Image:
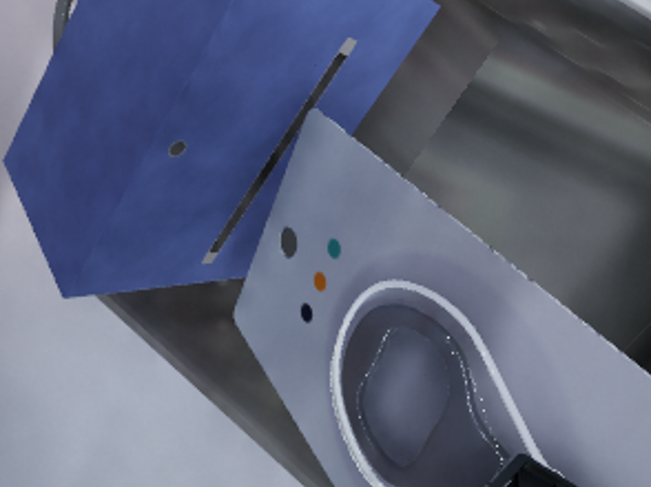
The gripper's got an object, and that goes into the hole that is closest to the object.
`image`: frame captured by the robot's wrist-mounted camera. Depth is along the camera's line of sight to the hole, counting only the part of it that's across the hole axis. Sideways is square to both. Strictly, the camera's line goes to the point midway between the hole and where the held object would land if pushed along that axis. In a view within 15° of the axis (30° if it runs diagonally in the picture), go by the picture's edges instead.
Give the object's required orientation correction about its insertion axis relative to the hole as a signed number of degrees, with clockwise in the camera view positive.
10°
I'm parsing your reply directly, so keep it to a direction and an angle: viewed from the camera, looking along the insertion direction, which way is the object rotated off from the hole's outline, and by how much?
counterclockwise 10°
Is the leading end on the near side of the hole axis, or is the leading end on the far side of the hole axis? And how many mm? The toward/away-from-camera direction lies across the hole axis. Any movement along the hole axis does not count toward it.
1.4 mm to the far side
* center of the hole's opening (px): (273, 160)
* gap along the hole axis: 13.2 mm
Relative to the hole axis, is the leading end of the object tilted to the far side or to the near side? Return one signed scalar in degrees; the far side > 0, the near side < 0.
13
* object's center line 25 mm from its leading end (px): (316, 276)
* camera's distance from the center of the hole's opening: 16.5 cm
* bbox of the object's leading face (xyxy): [234, 105, 309, 315]
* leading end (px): (269, 218)
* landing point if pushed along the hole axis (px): (244, 188)
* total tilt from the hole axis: 13 degrees
